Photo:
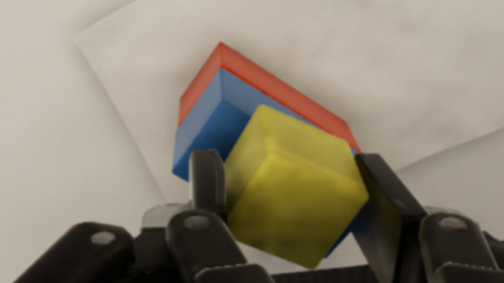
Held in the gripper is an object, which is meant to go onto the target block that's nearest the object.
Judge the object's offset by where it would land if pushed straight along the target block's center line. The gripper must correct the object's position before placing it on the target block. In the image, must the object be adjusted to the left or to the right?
To the left

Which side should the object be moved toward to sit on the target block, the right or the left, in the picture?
left

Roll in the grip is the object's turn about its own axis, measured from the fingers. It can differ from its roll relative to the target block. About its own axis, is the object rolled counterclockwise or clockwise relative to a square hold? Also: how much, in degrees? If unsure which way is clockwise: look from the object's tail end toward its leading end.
24° clockwise

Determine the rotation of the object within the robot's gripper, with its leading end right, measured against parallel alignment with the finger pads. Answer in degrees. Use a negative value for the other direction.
2

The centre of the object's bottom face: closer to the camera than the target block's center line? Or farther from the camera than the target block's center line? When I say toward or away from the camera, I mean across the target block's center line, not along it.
Closer

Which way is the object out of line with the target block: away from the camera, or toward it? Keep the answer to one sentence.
It is out of line toward the camera.

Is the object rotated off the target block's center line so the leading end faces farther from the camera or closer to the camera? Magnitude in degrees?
4° closer

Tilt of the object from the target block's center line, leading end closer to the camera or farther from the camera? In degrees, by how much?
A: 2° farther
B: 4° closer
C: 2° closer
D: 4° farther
B

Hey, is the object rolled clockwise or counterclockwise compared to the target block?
Counterclockwise

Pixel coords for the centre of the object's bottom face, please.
(280, 158)

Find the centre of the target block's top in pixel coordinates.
(277, 185)

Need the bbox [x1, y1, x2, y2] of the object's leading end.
[214, 100, 349, 210]

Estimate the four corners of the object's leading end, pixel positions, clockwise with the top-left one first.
(259, 100), (349, 140), (299, 210), (214, 175)

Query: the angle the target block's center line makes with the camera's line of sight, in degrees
31

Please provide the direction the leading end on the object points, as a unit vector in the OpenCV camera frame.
[0.01, -0.50, 0.86]

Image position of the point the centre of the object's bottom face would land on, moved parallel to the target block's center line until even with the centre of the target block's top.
(279, 154)
